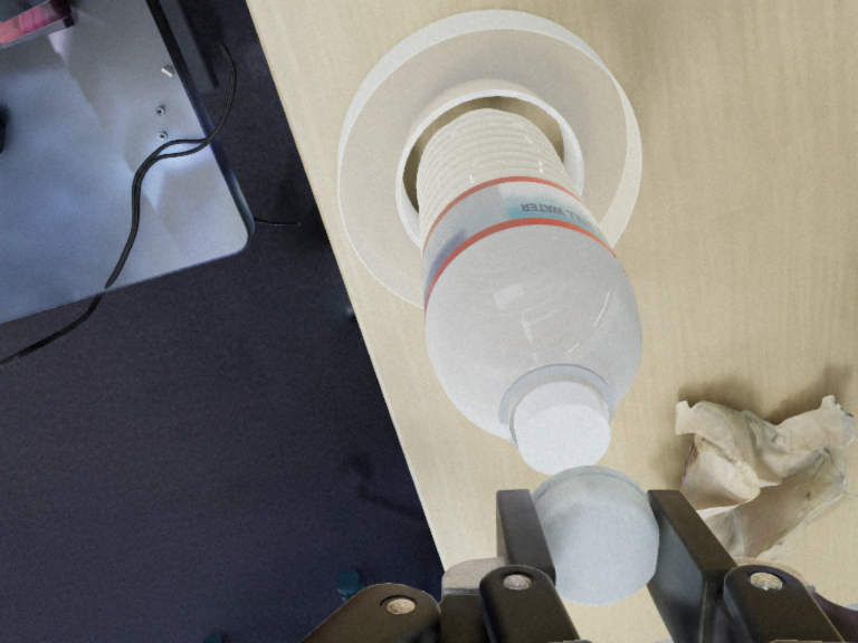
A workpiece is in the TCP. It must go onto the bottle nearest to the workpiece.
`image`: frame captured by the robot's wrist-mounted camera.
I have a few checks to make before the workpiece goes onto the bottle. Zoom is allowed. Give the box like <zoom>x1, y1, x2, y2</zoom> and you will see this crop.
<zoom>440, 380, 700, 640</zoom>
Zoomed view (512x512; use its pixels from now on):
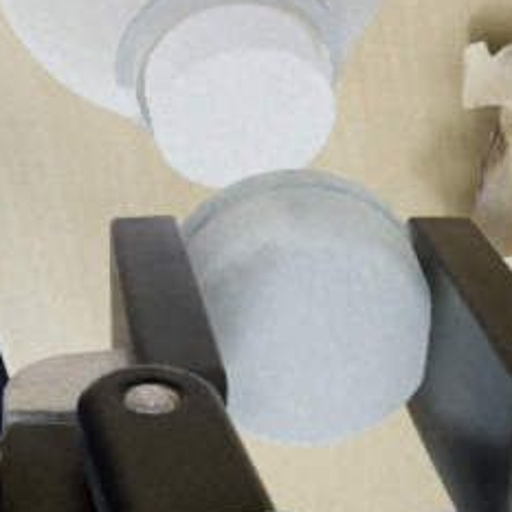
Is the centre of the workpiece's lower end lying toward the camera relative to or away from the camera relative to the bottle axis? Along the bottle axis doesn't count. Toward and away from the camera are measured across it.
away
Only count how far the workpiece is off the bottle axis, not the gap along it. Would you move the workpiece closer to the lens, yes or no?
Yes
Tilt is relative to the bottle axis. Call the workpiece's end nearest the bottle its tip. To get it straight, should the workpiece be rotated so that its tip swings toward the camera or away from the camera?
Toward the camera
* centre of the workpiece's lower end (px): [289, 279]
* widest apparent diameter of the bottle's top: 183 px
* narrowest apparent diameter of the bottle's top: 139 px
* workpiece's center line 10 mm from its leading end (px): [306, 335]
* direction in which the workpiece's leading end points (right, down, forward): [0.02, -0.33, 0.94]
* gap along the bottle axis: 23 mm
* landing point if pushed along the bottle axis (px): [249, 145]
